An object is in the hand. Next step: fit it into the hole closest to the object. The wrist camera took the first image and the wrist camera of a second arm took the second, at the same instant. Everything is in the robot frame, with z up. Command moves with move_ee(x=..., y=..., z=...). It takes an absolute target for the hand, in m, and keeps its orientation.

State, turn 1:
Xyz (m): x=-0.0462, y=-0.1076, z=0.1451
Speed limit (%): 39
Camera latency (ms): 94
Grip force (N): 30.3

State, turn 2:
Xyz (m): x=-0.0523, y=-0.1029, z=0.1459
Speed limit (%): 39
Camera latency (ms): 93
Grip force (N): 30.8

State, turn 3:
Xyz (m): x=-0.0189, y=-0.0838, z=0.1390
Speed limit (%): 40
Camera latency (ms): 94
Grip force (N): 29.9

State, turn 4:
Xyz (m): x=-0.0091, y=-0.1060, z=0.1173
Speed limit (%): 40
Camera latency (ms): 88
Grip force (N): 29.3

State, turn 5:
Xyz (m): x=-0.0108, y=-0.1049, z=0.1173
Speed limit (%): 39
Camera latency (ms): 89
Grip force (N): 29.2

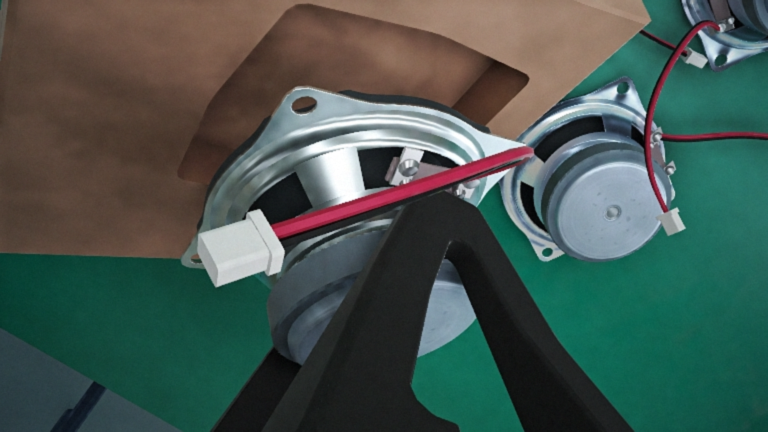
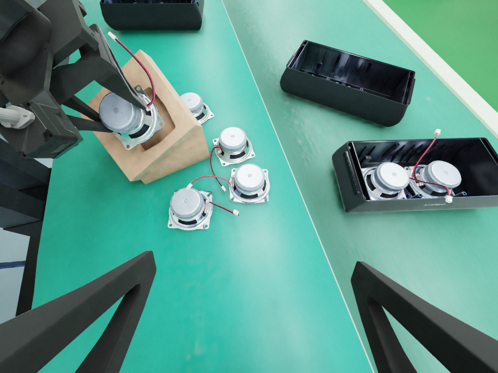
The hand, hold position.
move_ee(x=-0.0108, y=-0.1049, z=0.1173)
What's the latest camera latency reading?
89 ms
